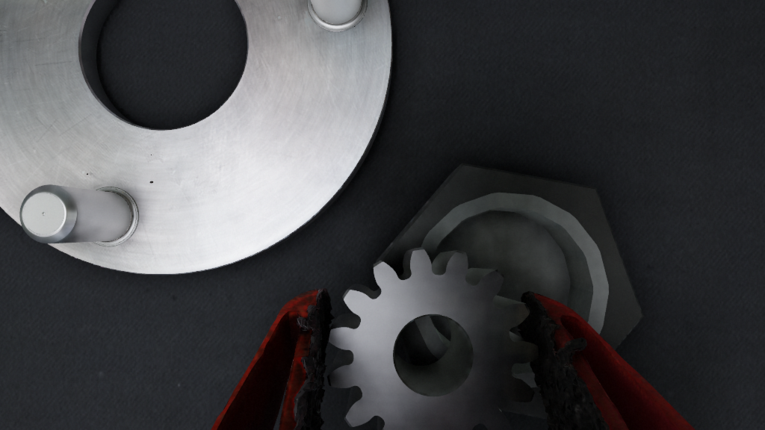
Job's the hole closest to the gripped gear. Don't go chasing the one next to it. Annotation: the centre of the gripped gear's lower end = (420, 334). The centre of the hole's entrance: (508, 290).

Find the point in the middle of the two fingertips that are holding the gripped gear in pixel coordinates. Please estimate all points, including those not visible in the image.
(424, 316)

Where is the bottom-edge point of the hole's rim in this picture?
(509, 375)

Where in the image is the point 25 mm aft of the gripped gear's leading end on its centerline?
(433, 354)

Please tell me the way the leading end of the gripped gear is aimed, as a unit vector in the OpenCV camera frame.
[-0.01, 0.10, 0.99]

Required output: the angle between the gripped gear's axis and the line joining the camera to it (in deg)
10.4 degrees

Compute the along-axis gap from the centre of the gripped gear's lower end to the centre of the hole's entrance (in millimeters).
4.1 mm

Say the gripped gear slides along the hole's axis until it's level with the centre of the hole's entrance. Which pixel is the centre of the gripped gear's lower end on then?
(419, 330)

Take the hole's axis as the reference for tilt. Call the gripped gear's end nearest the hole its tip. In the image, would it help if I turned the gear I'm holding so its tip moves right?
Yes

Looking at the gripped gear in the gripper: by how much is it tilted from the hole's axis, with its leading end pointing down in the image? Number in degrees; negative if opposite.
4.2

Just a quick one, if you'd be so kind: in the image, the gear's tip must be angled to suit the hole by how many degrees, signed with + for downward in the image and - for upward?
-4.2°

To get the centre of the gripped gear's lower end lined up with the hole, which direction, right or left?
right

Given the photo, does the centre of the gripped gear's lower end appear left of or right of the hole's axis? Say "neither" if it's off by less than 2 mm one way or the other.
left

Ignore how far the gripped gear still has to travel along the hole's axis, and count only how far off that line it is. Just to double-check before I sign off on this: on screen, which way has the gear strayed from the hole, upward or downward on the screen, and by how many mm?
Downward, 10.5 mm

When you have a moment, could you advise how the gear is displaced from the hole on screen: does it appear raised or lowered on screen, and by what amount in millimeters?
Lowered, 10.5 mm
